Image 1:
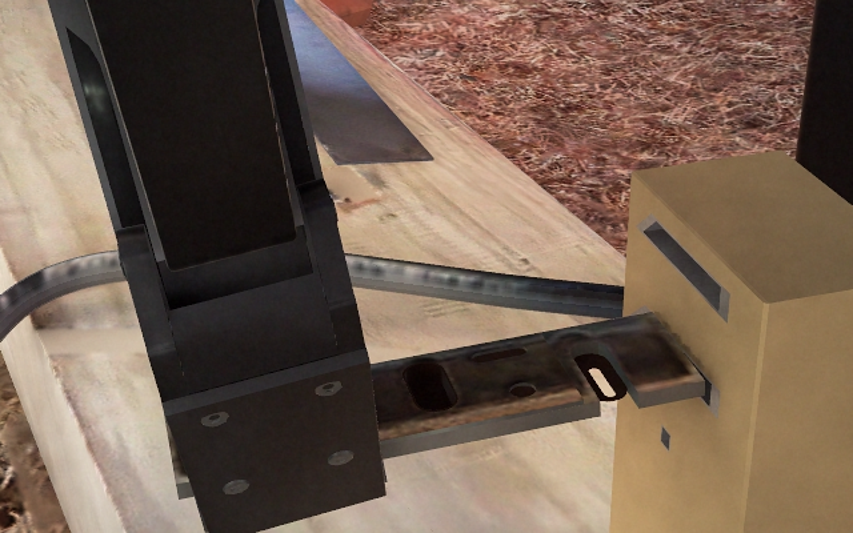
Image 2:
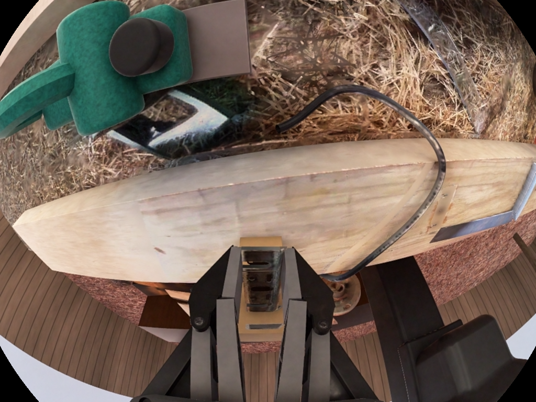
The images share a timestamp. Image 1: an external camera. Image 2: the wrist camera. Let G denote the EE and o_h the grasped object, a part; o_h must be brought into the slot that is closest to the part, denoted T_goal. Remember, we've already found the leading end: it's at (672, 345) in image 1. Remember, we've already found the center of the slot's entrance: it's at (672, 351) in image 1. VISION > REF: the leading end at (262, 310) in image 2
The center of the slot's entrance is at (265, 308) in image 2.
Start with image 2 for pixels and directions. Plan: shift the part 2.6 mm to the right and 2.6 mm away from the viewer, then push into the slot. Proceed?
No. Tilt the part's back end 3 deg to the left and 3 deg toward the viewer, pivoting on its leading end. Then make that move, and push it straight in.
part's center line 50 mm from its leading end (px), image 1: (371, 404)
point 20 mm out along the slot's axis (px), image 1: (558, 371)
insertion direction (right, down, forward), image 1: [0.96, -0.15, 0.25]
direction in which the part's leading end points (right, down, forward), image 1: [0.97, -0.17, 0.18]
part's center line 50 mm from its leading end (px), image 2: (263, 278)
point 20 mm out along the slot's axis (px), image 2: (264, 298)
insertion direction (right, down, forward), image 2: [0.02, 0.79, 0.61]
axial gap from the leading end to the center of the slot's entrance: 1.3 mm
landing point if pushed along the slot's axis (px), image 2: (262, 311)
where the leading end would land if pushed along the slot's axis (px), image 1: (680, 344)
